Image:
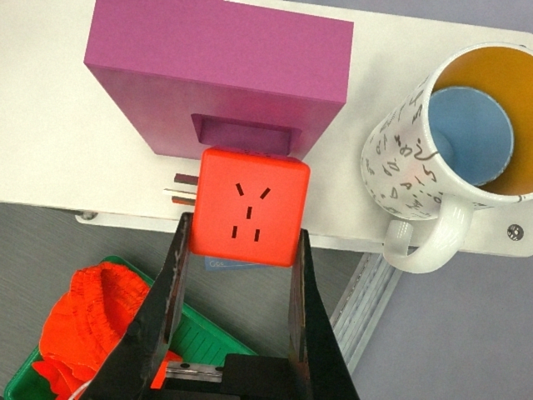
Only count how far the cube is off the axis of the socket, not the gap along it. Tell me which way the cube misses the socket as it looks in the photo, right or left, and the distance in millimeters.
Right, 8.3 millimeters

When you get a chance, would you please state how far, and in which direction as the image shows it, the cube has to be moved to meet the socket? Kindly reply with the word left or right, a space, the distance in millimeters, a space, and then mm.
left 8.3 mm

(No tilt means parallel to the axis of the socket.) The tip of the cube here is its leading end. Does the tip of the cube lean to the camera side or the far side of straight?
It leans to the camera side, by 18°.
